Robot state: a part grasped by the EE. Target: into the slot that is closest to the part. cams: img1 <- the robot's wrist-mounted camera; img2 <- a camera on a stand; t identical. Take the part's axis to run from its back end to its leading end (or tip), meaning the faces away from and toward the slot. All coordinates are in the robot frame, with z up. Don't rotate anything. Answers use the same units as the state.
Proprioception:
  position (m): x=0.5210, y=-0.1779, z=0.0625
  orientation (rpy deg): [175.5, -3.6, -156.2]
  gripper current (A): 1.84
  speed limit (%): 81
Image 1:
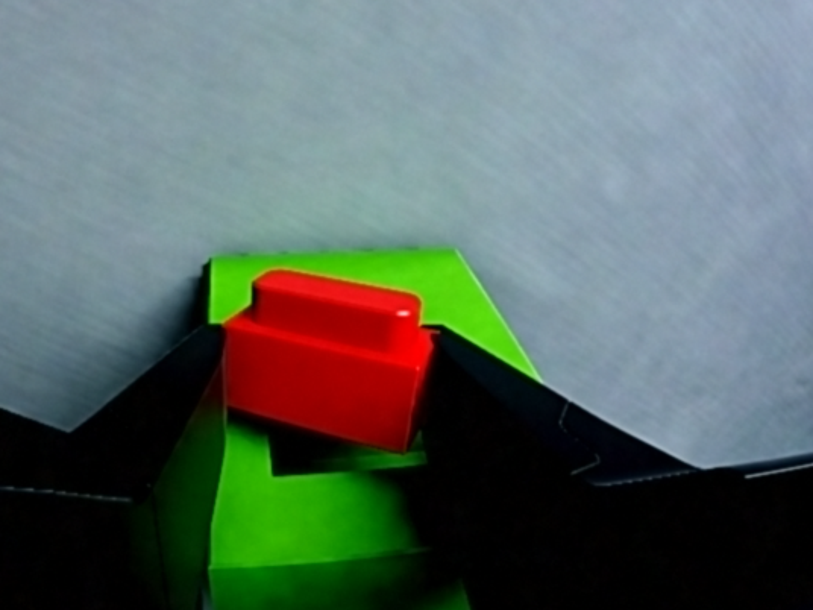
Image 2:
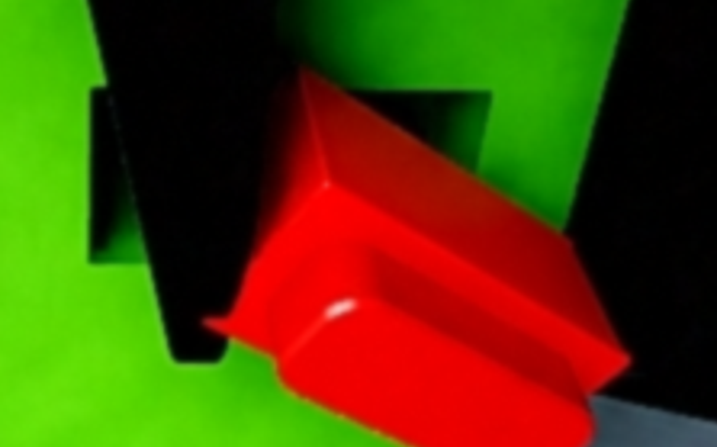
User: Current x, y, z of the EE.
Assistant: x=0.5210, y=-0.1779, z=0.0625
